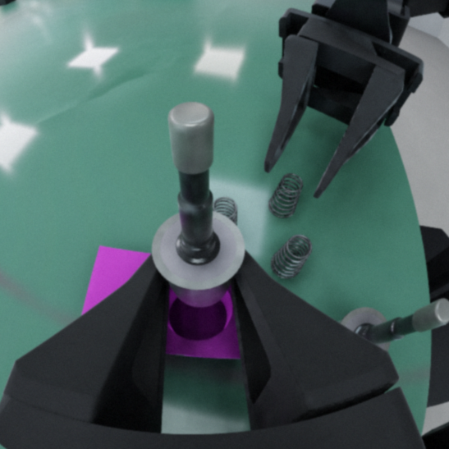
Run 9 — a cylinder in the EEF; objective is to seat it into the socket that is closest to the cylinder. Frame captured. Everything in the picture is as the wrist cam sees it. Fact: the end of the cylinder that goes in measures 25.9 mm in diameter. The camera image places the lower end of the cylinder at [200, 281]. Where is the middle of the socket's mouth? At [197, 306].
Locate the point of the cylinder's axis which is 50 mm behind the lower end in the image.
[196, 216]

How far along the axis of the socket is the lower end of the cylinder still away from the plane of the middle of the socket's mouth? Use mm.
Can't tell exactly from nearly end-on: about 0 to 10 mm. A look from the side would help.

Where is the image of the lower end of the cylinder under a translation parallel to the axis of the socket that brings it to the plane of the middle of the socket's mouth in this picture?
[200, 282]

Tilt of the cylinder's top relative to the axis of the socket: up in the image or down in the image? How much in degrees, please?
up, 4.7 deg

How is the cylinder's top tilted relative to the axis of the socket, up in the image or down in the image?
up

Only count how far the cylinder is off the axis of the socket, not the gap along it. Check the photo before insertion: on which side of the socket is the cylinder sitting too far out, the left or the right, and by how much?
The right, 1 mm

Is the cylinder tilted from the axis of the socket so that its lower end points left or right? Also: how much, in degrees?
right, 1.2 deg

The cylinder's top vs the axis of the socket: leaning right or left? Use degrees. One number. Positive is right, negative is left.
-1.2

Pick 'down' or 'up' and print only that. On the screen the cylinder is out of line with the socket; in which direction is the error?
up
